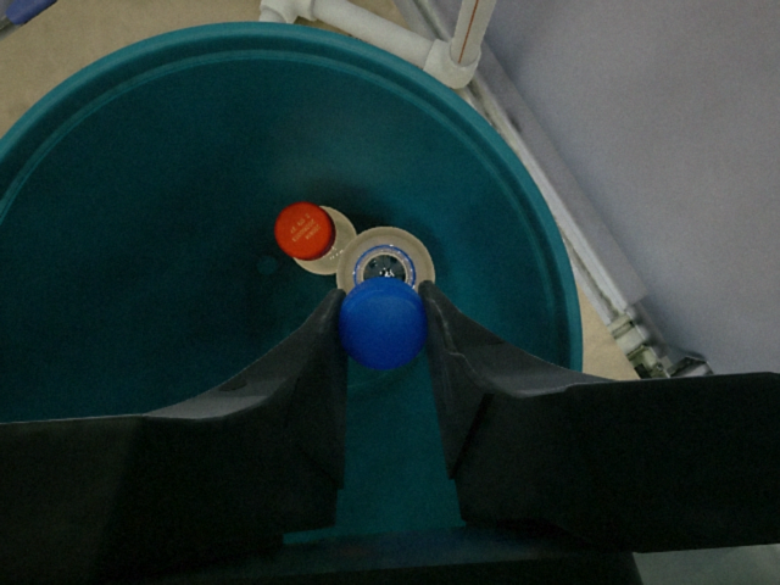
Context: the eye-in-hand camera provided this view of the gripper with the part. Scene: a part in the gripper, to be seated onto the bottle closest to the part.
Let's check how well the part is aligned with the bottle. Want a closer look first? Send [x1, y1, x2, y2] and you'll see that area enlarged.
[300, 170, 500, 370]
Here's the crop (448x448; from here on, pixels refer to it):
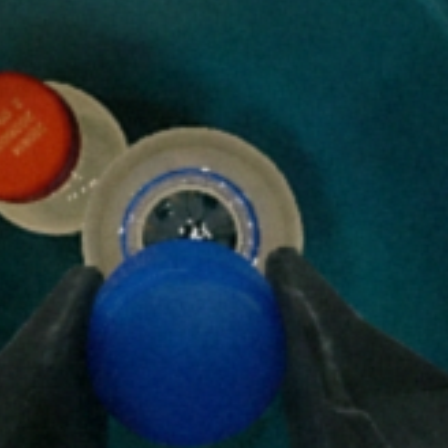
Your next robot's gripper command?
Swing the part's back end 13.4° toward the top of the picture, pivoting on its leading end. Move the part 15.4 mm toward the top of the picture. Then guide it straight on.
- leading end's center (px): (186, 330)
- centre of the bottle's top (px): (189, 236)
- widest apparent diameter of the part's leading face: 190 px
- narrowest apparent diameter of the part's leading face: 178 px
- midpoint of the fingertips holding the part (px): (181, 247)
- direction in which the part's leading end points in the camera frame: [-0.04, -0.27, 0.96]
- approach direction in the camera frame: [0.00, -0.04, 1.00]
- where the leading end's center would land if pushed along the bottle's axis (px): (189, 310)
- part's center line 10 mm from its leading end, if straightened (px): (185, 337)
